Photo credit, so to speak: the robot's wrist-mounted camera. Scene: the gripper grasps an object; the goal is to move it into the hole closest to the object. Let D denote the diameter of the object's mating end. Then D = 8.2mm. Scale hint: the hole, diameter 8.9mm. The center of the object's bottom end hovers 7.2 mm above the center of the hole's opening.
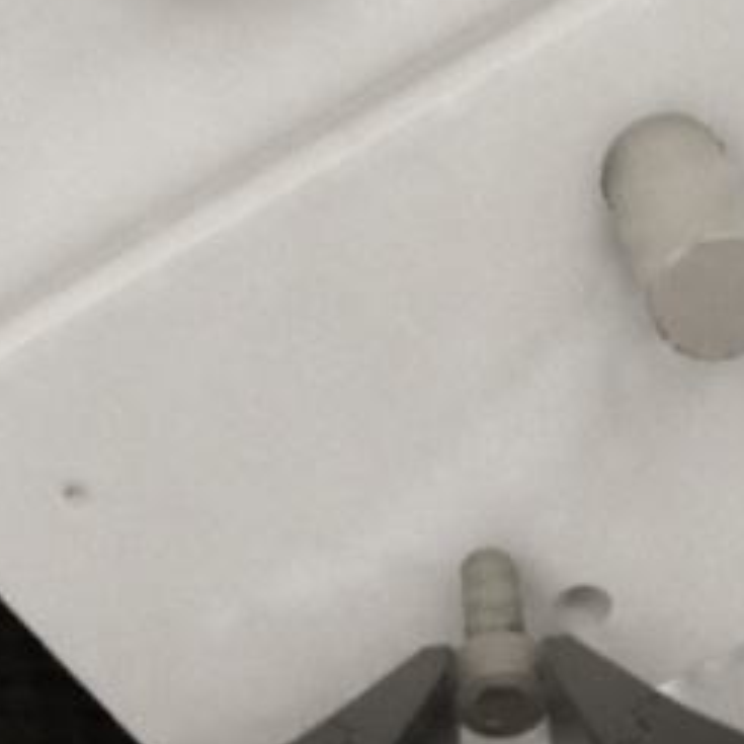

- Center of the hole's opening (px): (582, 608)
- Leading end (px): (488, 569)
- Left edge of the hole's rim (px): (553, 613)
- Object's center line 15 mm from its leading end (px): (495, 637)
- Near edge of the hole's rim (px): (579, 586)
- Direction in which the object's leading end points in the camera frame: [-0.04, -0.42, 0.91]
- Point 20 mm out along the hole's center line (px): (599, 695)
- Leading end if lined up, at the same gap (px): (588, 639)
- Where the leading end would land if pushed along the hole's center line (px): (484, 539)
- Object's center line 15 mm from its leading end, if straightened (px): (496, 636)
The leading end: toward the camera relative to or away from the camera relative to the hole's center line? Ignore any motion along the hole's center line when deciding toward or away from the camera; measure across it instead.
Toward
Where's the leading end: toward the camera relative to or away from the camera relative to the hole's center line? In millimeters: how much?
16 mm toward
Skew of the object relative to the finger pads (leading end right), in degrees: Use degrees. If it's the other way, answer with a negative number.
-2.2
